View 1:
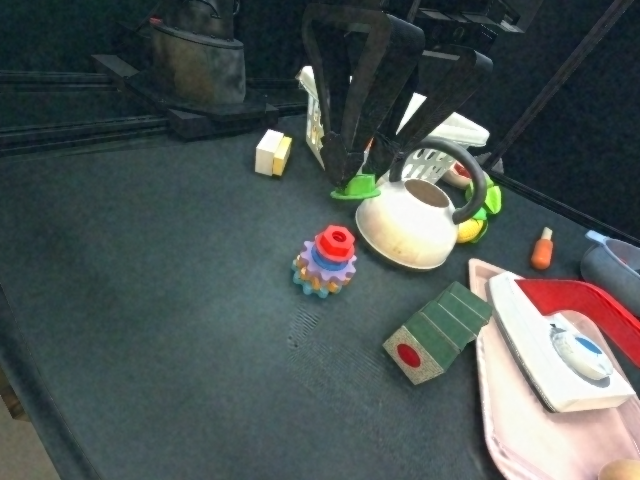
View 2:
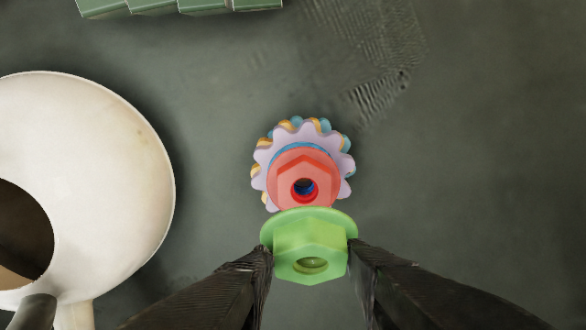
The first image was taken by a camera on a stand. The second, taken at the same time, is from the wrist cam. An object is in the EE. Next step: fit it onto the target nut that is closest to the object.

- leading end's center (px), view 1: [355, 195]
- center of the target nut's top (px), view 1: [339, 236]
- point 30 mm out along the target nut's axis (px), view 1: [352, 207]
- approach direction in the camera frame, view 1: [-0.25, 0.68, 0.69]
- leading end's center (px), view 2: [308, 233]
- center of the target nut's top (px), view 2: [304, 191]
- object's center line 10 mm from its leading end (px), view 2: [310, 258]
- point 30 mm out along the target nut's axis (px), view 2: [307, 218]
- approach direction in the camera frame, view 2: [-0.01, -0.29, 0.96]
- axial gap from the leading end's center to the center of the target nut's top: 39.0 mm
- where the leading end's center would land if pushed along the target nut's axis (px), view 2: [304, 194]
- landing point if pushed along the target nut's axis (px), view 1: [338, 234]

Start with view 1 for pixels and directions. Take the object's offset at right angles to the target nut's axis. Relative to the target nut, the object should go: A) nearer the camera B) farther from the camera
A

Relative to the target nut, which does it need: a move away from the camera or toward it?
toward

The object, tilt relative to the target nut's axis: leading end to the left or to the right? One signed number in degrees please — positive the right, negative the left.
24

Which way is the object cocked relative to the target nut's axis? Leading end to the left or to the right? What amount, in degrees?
right, 24°

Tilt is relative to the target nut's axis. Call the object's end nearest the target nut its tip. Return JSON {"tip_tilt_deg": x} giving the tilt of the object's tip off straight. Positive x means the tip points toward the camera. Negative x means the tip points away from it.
{"tip_tilt_deg": 19}

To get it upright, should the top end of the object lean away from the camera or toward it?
toward

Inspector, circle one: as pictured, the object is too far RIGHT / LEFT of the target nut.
Left

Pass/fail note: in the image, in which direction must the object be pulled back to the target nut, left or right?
Right
